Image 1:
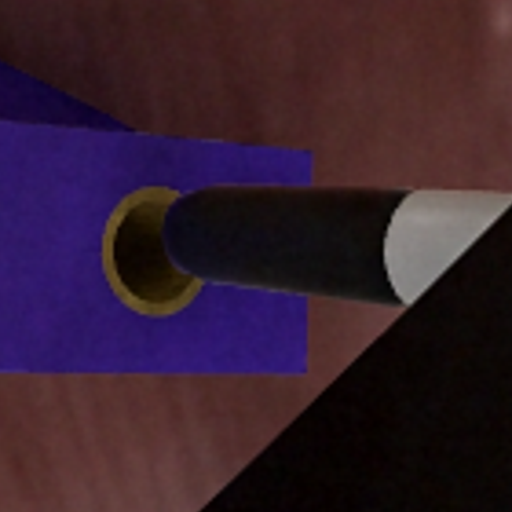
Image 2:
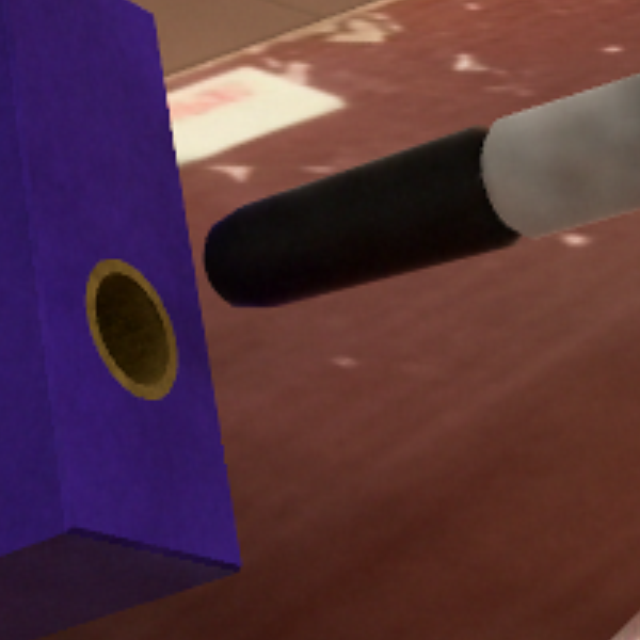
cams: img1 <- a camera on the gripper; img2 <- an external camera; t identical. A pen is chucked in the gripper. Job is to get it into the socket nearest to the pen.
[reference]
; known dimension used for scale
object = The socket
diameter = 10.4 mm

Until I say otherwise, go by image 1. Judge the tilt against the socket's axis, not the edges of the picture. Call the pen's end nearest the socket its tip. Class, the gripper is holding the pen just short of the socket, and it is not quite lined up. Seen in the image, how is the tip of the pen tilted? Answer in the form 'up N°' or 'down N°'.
up 4°
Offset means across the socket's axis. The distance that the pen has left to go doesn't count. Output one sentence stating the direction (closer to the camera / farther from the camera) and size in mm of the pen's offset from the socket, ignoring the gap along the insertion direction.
The pen is 2.8 mm closer to the camera.
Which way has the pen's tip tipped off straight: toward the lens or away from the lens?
Toward the lens, by 7°.
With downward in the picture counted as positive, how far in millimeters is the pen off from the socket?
-1.8 mm
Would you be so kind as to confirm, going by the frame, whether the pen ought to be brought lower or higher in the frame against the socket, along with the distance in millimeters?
Lower, 1.8 mm
